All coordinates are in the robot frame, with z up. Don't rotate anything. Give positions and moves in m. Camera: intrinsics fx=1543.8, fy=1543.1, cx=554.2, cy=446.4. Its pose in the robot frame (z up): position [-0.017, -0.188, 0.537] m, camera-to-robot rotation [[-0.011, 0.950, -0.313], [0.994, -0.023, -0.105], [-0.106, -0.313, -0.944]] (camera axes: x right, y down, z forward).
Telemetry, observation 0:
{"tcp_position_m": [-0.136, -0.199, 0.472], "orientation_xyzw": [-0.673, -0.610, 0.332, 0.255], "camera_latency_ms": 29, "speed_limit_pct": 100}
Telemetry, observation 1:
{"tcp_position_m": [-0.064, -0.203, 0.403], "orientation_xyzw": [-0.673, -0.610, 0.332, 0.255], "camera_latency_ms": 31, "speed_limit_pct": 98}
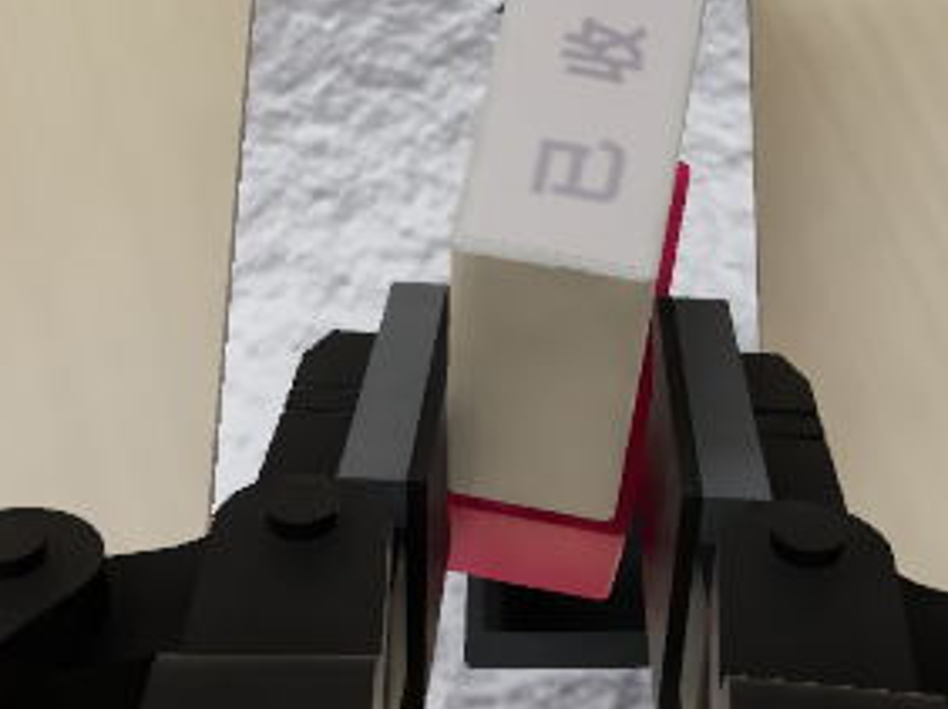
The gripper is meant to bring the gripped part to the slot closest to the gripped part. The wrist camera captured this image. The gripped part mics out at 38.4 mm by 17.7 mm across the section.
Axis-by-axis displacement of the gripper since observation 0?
[0.072, -0.004, -0.069]
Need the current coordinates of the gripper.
[-0.064, -0.203, 0.403]
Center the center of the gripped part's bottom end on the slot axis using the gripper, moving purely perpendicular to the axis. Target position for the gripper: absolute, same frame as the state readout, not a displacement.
[-0.064, -0.203, 0.403]
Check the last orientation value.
[-0.673, -0.610, 0.332, 0.255]
